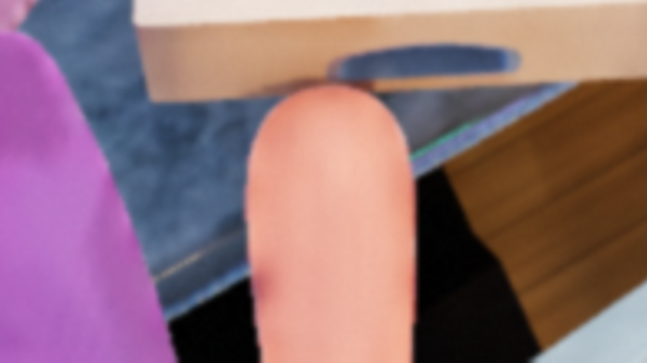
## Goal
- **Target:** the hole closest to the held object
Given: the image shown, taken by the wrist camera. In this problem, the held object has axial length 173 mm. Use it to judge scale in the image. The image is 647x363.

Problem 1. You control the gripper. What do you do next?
Tilt the held object's tail end 3° farther from the camera, pivoting on its leading end. Move the held object 14 mm right and 4 mm closer to the camera. Then slide it straight in.
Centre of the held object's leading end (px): (328, 93)
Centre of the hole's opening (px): (424, 61)
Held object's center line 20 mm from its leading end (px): (335, 228)
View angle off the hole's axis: 61°
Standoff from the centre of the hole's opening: 1 mm
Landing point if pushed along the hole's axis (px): (328, 84)
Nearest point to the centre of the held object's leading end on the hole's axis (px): (425, 70)
